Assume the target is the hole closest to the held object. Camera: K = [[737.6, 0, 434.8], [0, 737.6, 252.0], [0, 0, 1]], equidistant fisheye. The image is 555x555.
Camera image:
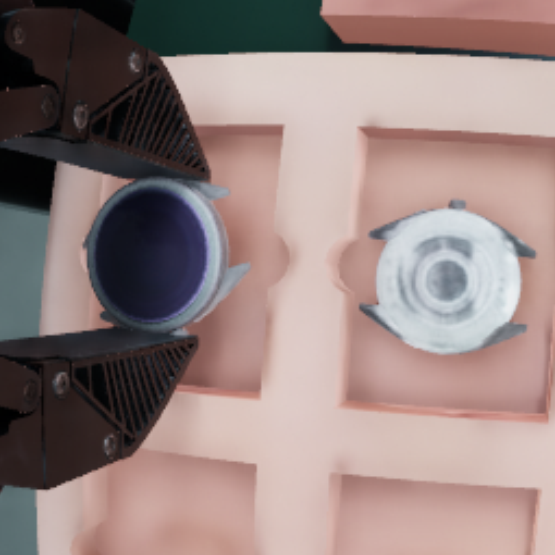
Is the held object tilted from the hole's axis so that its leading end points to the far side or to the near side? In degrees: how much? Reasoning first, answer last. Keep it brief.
Leading end at [165, 256]
10 mm back along its center line: [149, 254]
If it were straight, that would be at [149, 254]
The difference has a component of 0.1 px to the near side
At about 3.26 px/mm, that's 0.1 / 3.26 = 0.0 mm
Its back end leans asin(0.0 / 10) = 0° that way
So: 0°

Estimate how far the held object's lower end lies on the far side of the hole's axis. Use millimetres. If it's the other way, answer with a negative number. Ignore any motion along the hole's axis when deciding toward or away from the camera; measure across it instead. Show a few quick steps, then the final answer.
Leading end at [165, 256], hole at [178, 257]
Gap along the axis ≈ 14.3 mm
Pushed straight in, it lands at [187, 258]
Its miss has a component of 9.3 px to the near side
Scale that way ≈ 3.0 px/mm
Offset = 9.3 / 3.0 = 3.1 mm
So: -3.1
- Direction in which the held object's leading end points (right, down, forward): [0.10, 0.04, 0.99]
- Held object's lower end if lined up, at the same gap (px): [156, 255]
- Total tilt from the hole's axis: 1°
